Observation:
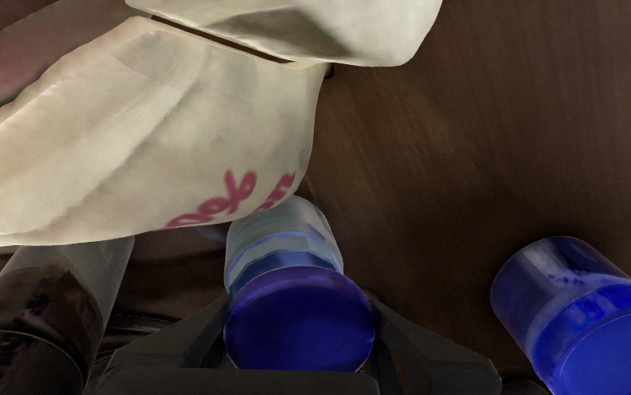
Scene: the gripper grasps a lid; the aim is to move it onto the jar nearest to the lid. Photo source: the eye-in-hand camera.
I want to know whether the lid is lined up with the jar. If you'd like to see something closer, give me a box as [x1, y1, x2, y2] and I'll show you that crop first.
[200, 175, 420, 395]
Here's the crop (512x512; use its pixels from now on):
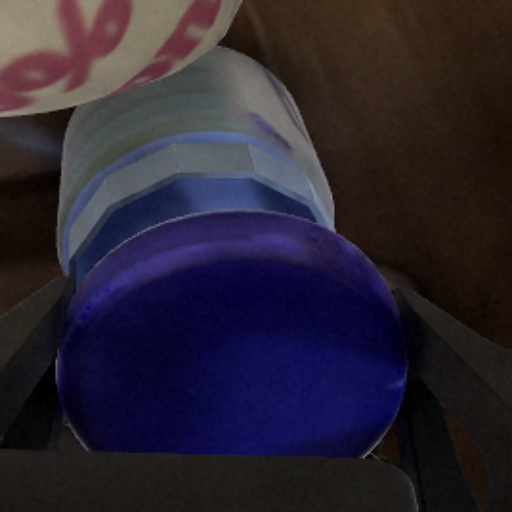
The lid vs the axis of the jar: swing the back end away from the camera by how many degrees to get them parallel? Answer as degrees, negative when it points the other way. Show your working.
Leading end at (235, 337)
10 mm back along its center line: (235, 377)
If it were straight, that would be at (242, 377)
The difference has a component of 1.5 px towards the camera
At about 4.35 px/mm, that's 1.5 / 4.35 = 0.3 mm
Its back end leans asin(0.3 / 10) = 2° that way, so its leading end points away from the camera
Answer: 2
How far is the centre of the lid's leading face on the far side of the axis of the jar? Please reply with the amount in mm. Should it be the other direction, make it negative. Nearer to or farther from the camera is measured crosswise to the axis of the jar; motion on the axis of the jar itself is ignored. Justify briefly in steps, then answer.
Leading end at (235, 337), jar at (206, 286)
Gap along the axis ≈ 16.4 mm
Pushed straight on, it lands at (224, 278)
Its miss has a component of 4.4 px towards the camera
Scale that way ≈ 4.09 px/mm
Offset = 4.4 / 4.09 = 1.1 mm
Answer: -1.1
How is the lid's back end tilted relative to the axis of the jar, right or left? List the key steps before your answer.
Leading end at (235, 337)
10 mm back along its center line: (235, 377)
If it were straight, that would be at (242, 377)
The difference has a component of 6.5 px left
At about 5.88 px/mm, that's 6.5 / 5.88 = 1.1 mm
Its back end leans asin(1.1 / 10) = 6° that way, so its leading end points right
Answer: Left
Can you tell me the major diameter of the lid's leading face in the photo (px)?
325 px
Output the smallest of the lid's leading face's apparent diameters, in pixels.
250 px
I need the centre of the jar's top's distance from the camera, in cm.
21.2 cm
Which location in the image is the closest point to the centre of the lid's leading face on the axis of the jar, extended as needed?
(216, 345)
